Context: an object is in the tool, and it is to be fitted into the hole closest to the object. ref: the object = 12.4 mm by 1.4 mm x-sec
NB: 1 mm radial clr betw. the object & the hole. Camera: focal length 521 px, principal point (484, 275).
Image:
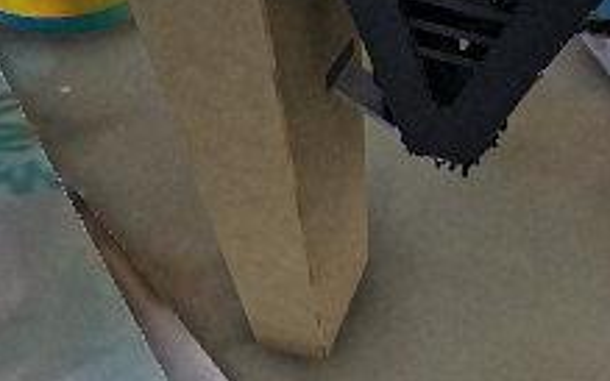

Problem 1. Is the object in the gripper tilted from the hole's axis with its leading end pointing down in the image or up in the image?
Up

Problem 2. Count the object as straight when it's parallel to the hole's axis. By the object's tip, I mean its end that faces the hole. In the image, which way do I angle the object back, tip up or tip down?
Tip down

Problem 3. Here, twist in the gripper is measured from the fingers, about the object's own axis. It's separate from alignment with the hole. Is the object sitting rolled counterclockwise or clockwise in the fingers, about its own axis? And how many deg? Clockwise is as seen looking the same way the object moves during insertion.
2° counterclockwise

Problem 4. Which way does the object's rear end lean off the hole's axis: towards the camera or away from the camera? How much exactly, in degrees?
11° away

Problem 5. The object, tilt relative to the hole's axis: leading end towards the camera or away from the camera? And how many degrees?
11° towards
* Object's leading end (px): (342, 75)
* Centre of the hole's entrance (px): (340, 64)
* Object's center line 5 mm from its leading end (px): (362, 89)
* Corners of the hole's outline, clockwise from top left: (351, 41), (351, 55), (329, 88), (328, 73)
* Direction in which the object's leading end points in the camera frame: [-0.82, -0.49, -0.30]
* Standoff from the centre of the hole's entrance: 2 mm
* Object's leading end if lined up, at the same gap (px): (350, 66)
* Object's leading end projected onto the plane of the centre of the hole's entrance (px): (332, 73)
